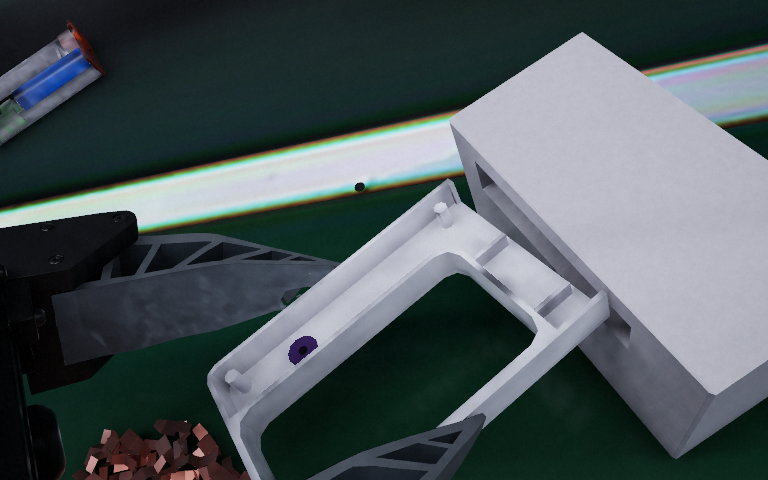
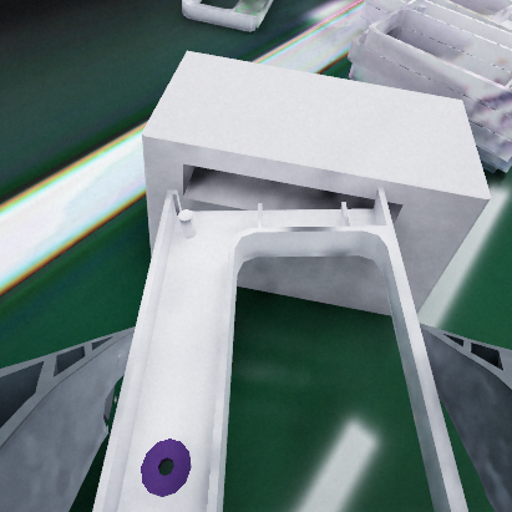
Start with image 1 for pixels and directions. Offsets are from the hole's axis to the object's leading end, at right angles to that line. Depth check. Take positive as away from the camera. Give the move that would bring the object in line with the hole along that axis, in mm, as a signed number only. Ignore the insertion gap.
+1.8
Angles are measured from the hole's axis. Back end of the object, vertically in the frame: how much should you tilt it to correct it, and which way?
6°, up
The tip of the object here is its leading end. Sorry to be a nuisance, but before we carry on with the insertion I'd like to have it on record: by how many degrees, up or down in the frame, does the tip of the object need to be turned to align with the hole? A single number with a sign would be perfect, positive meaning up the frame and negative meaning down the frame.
-6°
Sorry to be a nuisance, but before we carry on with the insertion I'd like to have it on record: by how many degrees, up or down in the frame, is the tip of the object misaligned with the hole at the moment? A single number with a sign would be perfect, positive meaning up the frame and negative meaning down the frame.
+6°
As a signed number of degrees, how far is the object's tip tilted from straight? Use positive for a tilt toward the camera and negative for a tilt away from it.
-5°
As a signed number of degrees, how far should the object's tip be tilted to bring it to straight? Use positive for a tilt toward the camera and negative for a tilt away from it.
+5°
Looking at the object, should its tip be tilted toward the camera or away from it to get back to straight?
toward
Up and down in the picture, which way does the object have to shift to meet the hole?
Down
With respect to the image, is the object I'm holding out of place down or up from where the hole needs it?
up
